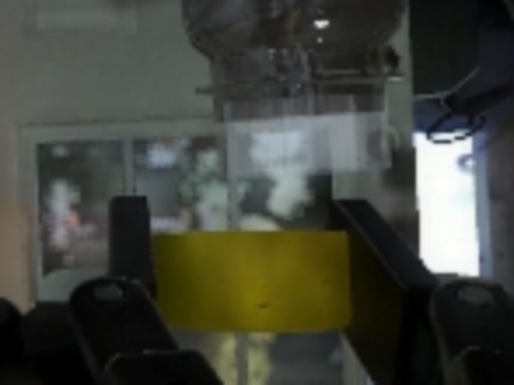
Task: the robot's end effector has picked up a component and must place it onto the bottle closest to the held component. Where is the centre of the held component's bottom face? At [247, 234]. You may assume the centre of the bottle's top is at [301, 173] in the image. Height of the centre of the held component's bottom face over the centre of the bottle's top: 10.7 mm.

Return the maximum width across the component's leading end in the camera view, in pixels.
195 px
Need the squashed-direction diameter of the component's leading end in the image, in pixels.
7 px
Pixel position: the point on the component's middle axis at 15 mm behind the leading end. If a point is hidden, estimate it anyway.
[250, 319]
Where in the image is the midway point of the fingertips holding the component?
[234, 238]
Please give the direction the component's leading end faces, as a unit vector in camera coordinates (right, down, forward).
[0.00, -0.99, 0.16]
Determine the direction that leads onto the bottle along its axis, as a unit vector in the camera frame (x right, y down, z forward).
[-0.05, -1.00, 0.03]
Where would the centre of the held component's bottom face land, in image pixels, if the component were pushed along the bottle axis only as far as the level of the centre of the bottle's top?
[244, 174]
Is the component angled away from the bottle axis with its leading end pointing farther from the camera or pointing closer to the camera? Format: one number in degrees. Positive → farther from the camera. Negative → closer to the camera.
8
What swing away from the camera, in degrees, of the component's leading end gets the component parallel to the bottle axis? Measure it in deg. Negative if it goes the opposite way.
-8
